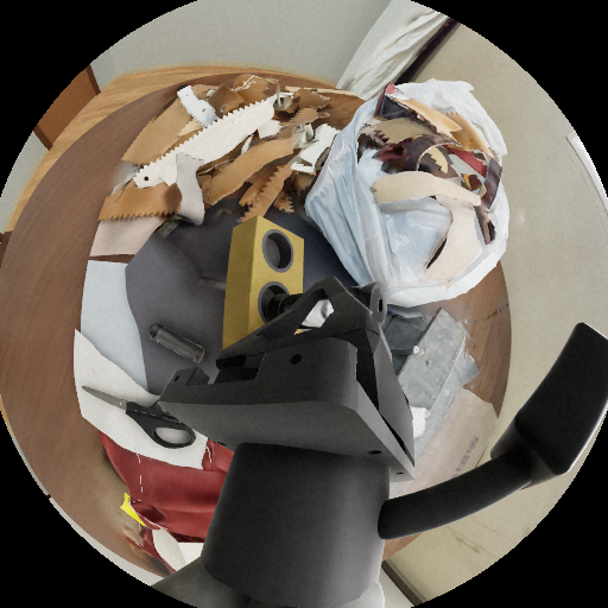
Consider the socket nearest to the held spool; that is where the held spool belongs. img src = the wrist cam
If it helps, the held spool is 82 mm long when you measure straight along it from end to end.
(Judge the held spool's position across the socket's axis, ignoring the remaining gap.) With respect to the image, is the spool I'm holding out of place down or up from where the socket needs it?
down

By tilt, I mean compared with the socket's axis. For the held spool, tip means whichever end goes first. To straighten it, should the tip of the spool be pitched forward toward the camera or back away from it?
The tip should be pitched forward toward the camera.
